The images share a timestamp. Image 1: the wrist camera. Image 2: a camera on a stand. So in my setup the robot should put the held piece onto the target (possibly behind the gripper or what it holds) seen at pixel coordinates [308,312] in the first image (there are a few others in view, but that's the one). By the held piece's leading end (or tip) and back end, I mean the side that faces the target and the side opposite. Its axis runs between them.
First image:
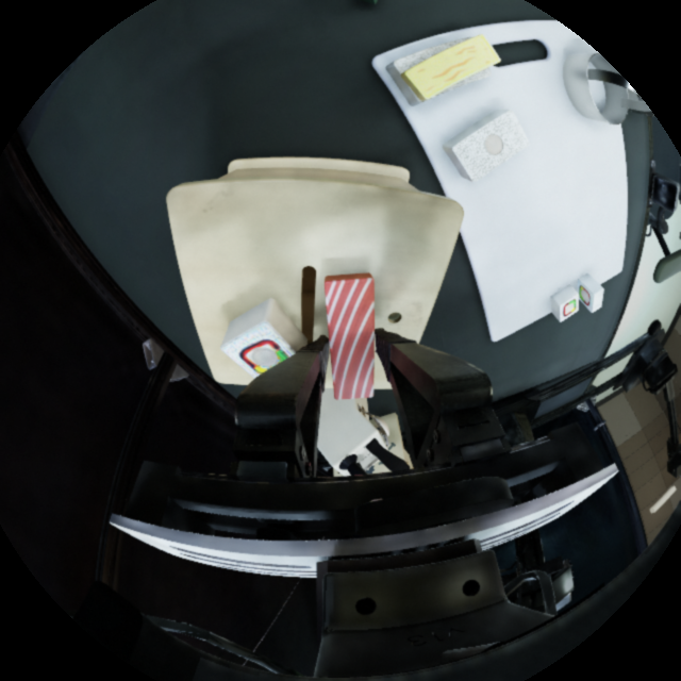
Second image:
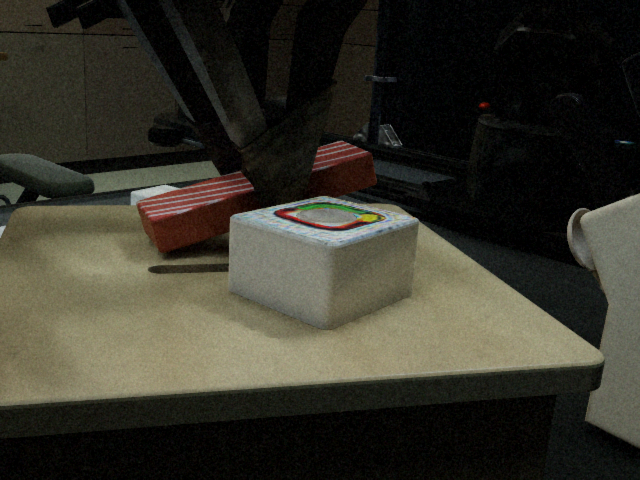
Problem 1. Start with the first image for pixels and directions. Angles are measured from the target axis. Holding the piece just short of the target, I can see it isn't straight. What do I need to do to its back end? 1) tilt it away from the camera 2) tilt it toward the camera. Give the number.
1

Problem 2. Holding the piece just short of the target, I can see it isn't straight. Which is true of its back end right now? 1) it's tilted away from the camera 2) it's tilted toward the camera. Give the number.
2

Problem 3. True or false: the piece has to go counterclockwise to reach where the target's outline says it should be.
False.

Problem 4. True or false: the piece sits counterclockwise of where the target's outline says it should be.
True.

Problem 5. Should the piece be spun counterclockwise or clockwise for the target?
Clockwise

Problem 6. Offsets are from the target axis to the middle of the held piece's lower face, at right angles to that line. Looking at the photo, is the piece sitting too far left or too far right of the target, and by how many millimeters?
Too far right, 23.8 mm

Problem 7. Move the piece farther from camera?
No
